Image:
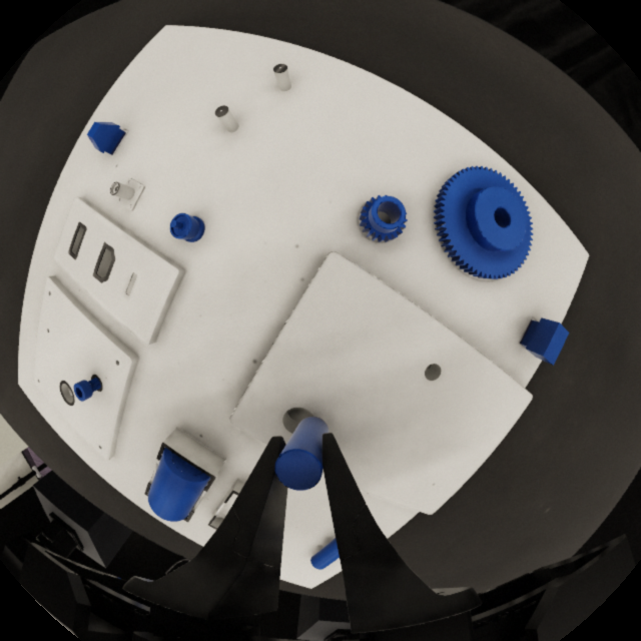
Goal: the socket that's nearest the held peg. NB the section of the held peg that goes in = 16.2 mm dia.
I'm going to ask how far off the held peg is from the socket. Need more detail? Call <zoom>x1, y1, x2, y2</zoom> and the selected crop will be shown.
<zoom>230, 400, 390, 560</zoom>
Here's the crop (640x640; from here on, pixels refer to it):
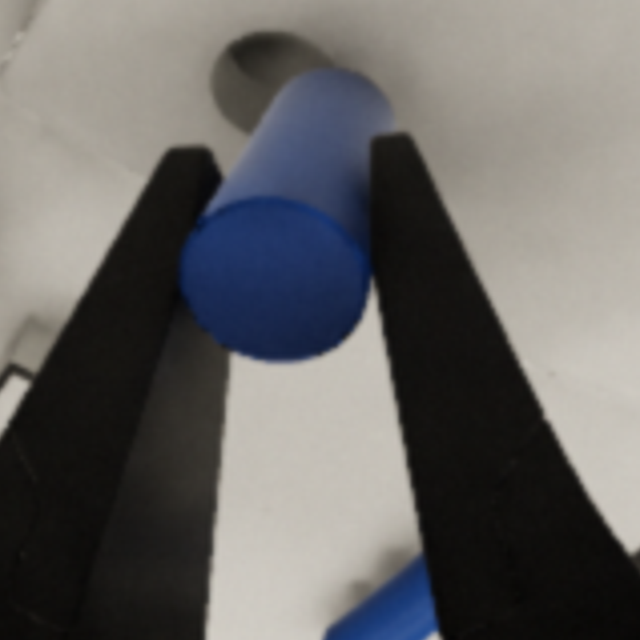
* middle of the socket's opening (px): [275, 88]
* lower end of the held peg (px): [332, 126]
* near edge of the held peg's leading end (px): [344, 66]
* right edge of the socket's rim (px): [339, 99]
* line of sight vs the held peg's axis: 17°
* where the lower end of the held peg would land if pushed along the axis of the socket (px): [334, 107]
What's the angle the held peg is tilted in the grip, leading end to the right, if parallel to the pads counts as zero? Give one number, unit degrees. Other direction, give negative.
0
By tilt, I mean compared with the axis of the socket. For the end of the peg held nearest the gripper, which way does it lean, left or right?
left
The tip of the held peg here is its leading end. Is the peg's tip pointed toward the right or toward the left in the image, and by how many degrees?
Toward the right, 5°
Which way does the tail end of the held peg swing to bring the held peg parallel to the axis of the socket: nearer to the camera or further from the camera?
further
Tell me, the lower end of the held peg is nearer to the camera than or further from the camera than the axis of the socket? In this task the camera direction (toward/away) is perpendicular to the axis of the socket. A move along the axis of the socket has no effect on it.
further
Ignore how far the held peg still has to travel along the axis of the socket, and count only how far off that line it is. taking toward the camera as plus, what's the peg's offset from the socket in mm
-1.5 mm
